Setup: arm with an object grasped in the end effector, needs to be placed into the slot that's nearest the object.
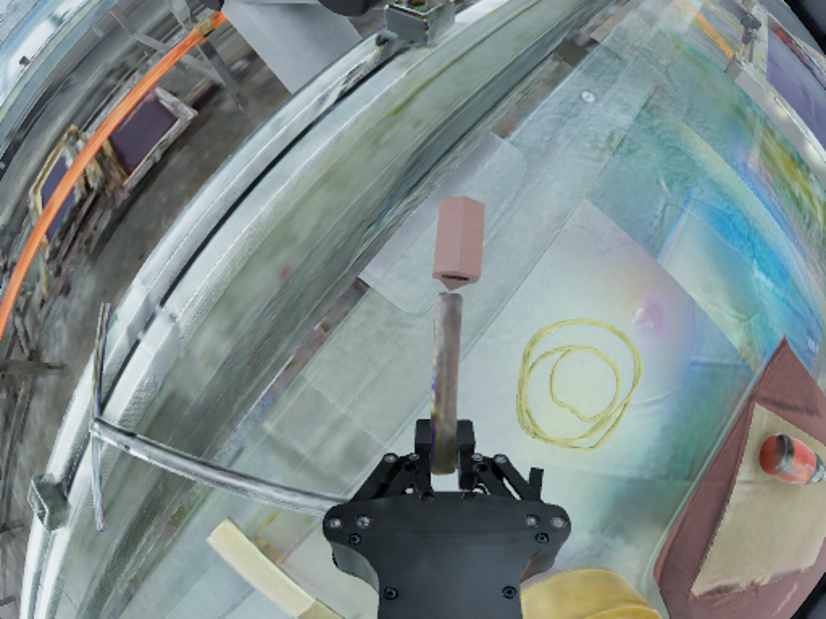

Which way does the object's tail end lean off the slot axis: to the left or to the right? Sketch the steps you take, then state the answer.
Leading end at (449, 293)
50 mm back along its center line: (446, 395)
If it were straight, that would be at (438, 394)
The difference has a component of 7.5 px to the right
At about 2.06 px/mm, that's 7.5 / 2.06 = 3.6 mm
Its tail end leans asin(3.6 / 50) = 4° that way, so its leading end points to the left
Answer: right
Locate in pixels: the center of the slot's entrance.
(455, 277)
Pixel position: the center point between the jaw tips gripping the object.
(443, 433)
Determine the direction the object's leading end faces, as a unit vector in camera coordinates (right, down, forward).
[0.04, -0.99, 0.13]
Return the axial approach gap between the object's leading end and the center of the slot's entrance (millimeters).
7.7
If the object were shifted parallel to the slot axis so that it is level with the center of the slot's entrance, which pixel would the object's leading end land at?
(450, 278)
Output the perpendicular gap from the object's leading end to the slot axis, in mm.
3.1
